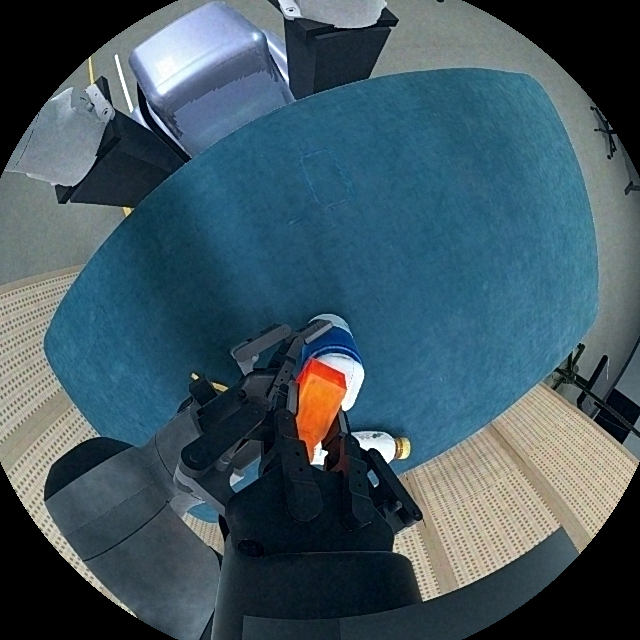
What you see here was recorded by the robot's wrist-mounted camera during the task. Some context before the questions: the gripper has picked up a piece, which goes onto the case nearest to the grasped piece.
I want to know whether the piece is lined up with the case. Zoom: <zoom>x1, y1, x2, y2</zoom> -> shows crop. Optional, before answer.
<zoom>230, 330, 420, 520</zoom>
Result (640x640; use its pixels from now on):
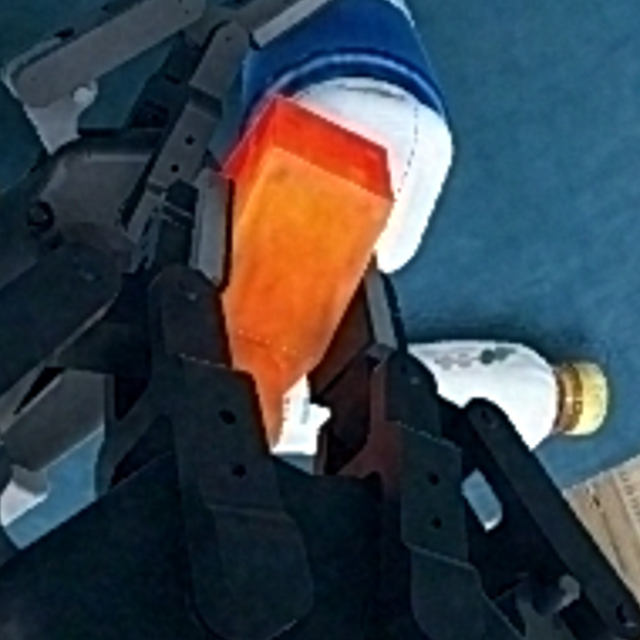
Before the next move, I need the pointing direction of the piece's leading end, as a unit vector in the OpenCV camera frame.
[-0.01, -0.39, 0.92]
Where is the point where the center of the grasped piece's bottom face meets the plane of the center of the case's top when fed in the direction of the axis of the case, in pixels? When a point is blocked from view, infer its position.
(263, 186)
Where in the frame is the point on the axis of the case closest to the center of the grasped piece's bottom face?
(364, 232)
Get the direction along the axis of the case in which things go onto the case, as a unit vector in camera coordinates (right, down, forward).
[-0.06, -0.31, 0.95]
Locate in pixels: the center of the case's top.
(359, 207)
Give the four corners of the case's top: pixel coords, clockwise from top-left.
(315, 129), (445, 151), (397, 275), (276, 258)
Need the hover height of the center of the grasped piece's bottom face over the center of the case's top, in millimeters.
11 mm
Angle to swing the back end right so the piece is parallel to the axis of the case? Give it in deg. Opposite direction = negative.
4
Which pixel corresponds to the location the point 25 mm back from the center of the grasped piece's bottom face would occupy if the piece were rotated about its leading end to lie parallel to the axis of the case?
(267, 276)
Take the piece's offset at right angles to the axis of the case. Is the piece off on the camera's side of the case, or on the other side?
the camera's side
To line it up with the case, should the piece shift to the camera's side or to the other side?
the other side
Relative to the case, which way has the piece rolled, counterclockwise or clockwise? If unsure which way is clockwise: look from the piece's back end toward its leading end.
clockwise
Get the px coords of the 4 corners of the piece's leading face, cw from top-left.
(276, 91), (387, 147), (256, 305), (155, 263)
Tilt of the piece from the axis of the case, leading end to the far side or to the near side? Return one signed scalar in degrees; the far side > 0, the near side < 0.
-5
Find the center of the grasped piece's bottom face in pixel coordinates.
(264, 210)
